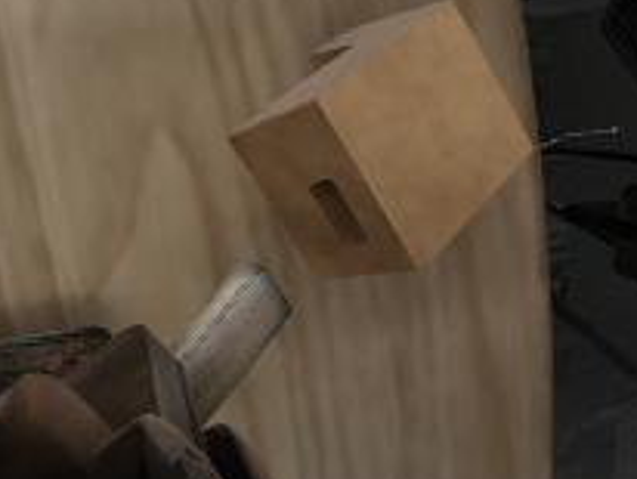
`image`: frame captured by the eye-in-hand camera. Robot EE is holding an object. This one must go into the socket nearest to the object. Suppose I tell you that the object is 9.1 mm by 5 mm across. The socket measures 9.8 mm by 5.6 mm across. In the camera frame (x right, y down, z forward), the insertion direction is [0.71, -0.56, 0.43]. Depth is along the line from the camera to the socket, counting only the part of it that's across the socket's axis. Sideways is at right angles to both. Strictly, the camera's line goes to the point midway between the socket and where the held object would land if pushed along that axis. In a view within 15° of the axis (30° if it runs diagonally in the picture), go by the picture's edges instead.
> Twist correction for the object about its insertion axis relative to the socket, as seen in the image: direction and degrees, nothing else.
counterclockwise 11.3°
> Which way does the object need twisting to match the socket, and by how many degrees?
Counterclockwise, 11.3°
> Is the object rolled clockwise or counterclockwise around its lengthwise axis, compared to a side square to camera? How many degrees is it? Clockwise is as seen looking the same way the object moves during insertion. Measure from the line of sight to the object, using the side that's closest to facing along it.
Clockwise, 34.1 degrees
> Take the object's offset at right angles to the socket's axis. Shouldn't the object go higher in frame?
Yes
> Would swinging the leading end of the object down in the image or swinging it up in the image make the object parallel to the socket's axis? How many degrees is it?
Down, 9.3 degrees
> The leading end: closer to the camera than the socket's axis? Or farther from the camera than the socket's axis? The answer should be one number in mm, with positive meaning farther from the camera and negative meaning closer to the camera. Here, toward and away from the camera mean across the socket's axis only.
9.5
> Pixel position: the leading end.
[267, 285]
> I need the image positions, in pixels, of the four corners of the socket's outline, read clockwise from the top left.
[306, 184], [331, 178], [370, 242], [344, 245]
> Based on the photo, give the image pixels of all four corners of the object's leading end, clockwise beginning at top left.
[237, 260], [262, 261], [296, 310], [271, 307]
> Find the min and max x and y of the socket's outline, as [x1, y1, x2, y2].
[306, 178, 370, 245]
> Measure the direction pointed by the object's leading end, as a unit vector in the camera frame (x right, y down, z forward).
[0.59, -0.67, 0.45]
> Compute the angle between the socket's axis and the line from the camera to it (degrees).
56.7 degrees
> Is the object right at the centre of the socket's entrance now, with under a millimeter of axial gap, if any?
No
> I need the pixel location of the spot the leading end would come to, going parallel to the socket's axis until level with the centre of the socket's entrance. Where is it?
[314, 243]
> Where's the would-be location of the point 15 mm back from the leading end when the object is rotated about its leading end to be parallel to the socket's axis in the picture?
[186, 356]
